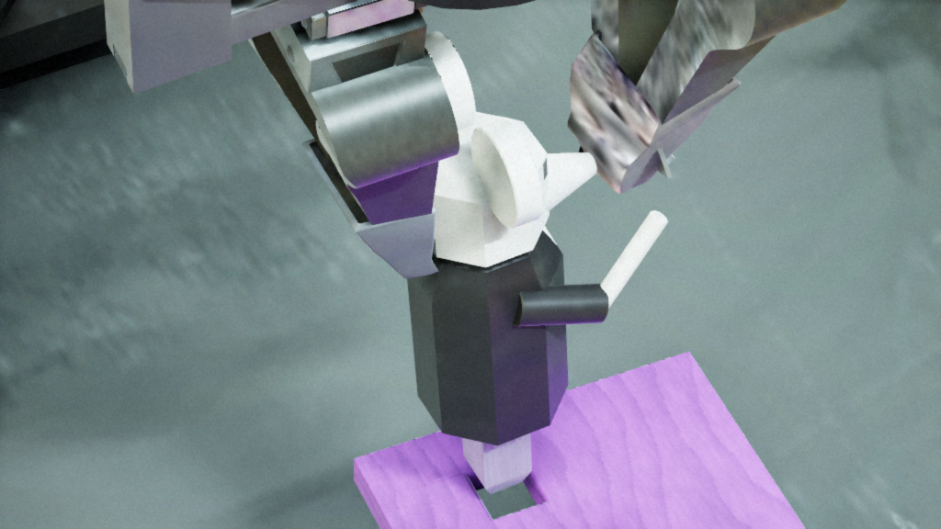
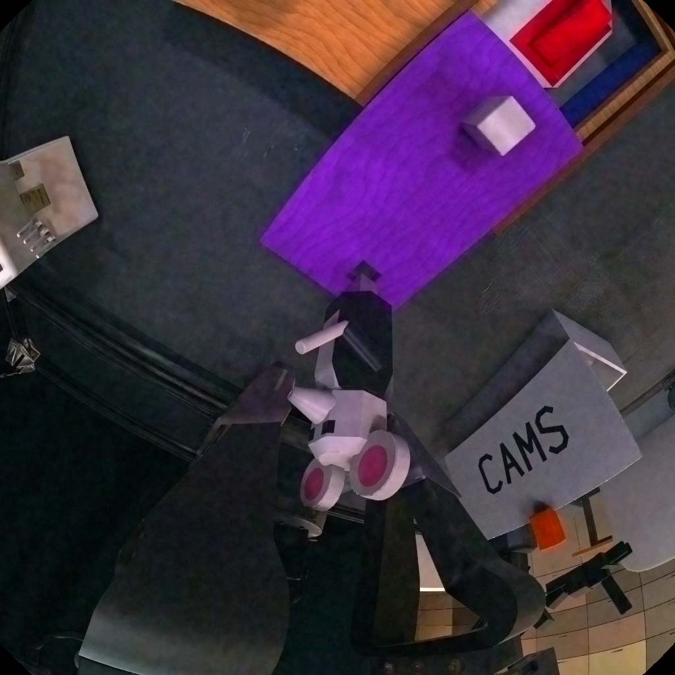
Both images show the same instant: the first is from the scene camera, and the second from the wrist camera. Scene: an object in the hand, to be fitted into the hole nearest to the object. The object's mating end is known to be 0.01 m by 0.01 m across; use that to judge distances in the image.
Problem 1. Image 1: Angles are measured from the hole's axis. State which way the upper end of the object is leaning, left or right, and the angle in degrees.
Left, 5 degrees

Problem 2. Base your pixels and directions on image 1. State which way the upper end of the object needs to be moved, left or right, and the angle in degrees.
Right, 5 degrees

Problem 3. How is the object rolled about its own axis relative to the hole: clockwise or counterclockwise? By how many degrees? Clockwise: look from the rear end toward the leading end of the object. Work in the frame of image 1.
2° counterclockwise

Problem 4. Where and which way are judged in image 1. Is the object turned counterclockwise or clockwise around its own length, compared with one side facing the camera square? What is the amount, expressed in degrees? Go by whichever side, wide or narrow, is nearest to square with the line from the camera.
23° counterclockwise

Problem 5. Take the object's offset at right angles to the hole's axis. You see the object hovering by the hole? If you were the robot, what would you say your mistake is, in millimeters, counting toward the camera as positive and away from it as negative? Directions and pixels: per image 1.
-1.1 mm

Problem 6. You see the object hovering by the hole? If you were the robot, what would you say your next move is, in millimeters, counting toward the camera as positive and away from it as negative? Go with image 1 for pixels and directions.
+1.1 mm

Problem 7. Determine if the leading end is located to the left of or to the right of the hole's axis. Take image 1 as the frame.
Left

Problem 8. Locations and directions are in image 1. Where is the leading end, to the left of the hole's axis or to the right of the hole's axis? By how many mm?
1.8 mm left

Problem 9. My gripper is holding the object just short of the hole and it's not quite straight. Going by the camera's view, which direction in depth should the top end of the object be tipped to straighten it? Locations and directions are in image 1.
Toward the camera

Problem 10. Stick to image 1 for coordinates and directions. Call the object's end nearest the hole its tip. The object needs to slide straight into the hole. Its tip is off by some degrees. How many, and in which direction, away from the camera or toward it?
2 degrees, toward the camera.

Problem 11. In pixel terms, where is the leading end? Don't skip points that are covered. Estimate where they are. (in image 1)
(498, 476)

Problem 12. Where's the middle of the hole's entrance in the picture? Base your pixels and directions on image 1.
(507, 487)

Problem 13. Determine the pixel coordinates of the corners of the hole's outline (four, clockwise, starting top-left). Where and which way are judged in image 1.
(467, 474), (522, 456), (548, 500), (492, 518)

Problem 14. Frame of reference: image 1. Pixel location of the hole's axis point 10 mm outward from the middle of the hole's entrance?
(509, 453)

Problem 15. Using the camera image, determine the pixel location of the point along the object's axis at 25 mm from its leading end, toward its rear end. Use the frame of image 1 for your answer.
(492, 387)

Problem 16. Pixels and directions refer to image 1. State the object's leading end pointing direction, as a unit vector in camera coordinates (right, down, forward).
[0.05, 0.71, 0.70]

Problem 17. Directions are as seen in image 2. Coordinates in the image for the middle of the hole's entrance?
(363, 275)

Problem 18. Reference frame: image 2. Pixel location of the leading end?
(362, 281)

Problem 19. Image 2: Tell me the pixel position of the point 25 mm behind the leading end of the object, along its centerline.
(360, 317)

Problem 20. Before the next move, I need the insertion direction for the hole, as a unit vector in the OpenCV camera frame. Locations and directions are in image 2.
[0.11, -0.65, 0.75]

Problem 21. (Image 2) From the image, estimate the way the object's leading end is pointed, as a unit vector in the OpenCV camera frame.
[0.11, -0.72, 0.68]

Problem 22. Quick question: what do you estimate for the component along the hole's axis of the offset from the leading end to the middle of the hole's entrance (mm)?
1.7

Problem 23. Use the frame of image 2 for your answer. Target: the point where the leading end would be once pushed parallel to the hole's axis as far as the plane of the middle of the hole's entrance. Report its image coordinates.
(363, 279)

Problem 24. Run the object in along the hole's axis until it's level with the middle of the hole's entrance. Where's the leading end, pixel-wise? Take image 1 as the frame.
(498, 482)
